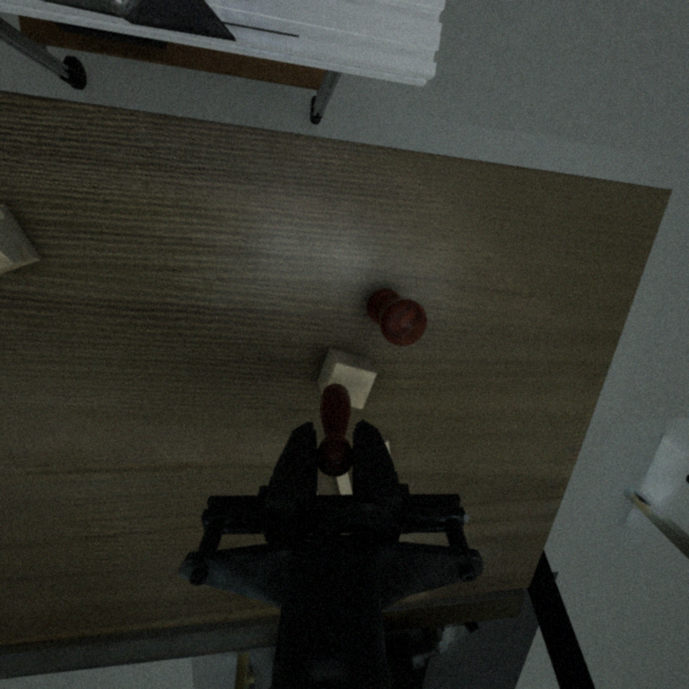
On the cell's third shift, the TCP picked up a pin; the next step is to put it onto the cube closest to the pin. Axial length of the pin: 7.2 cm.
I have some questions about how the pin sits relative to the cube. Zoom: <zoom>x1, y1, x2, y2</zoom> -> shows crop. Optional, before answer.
<zoom>260, 350, 400, 490</zoom>
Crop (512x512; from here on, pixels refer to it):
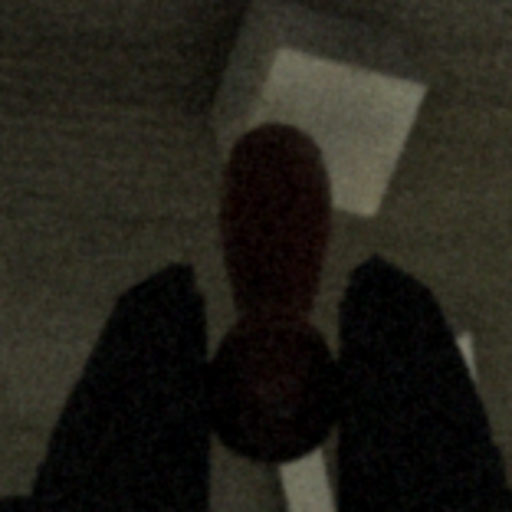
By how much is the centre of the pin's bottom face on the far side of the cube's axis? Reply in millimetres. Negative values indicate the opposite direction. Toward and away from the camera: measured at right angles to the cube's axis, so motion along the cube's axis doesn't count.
-4
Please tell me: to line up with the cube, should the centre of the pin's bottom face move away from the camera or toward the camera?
away
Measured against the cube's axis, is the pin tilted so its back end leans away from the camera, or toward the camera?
toward
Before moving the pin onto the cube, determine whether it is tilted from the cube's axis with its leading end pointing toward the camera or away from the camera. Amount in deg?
3 degrees away
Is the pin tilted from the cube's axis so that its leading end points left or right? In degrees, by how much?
9 degrees right
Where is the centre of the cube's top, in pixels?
(328, 136)
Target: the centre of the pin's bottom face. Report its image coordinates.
(276, 164)
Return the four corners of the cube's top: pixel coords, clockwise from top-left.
(278, 46), (430, 87), (375, 221), (226, 185)
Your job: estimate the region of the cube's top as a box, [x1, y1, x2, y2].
[226, 46, 430, 221]
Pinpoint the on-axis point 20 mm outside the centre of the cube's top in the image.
(351, 188)
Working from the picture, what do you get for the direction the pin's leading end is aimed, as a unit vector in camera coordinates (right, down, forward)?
[-0.02, -0.33, 0.94]
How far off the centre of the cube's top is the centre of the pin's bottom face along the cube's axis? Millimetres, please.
9 mm
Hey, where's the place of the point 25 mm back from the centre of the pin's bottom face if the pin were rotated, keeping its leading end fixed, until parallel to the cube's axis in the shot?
(300, 237)
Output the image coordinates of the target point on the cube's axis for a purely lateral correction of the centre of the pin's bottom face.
(338, 159)
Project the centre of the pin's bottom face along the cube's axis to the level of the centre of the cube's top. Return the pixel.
(268, 140)
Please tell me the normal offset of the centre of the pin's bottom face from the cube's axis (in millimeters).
11
